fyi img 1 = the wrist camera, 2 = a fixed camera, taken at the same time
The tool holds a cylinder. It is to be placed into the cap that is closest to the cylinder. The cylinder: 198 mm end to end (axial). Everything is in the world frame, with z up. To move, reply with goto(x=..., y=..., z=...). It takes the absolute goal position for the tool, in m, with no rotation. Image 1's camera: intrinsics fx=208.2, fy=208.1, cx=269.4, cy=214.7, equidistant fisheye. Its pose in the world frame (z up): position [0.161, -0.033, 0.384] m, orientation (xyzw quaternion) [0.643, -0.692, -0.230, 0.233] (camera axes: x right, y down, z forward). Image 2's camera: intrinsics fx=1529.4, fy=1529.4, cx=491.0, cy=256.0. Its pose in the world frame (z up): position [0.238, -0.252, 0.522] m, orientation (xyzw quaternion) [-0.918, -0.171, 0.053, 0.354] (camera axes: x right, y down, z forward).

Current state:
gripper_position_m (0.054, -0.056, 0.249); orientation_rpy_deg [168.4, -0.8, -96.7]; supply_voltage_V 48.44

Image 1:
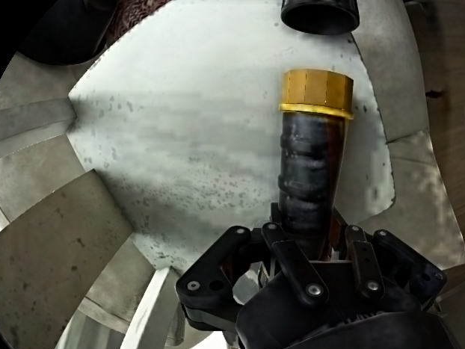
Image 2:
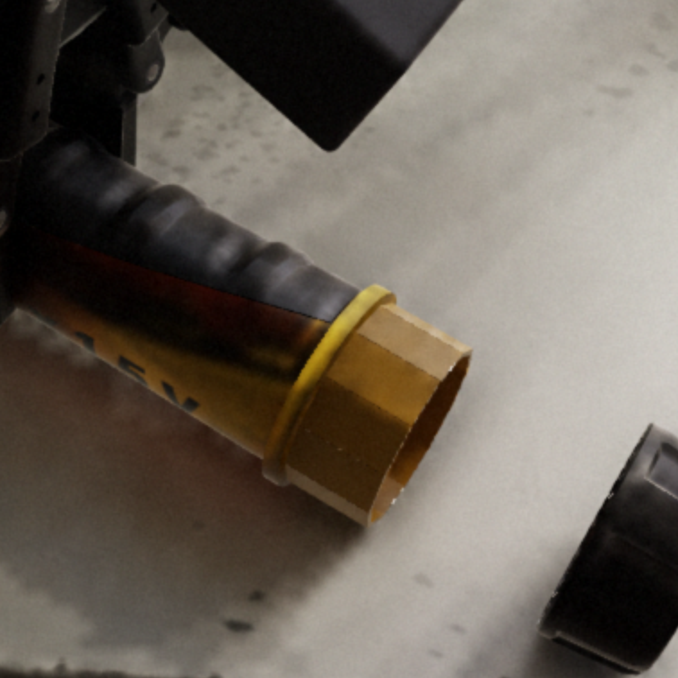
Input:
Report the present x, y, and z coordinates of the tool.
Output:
(0.054, -0.056, 0.249)
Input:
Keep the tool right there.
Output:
goto(x=0.054, y=-0.056, z=0.249)
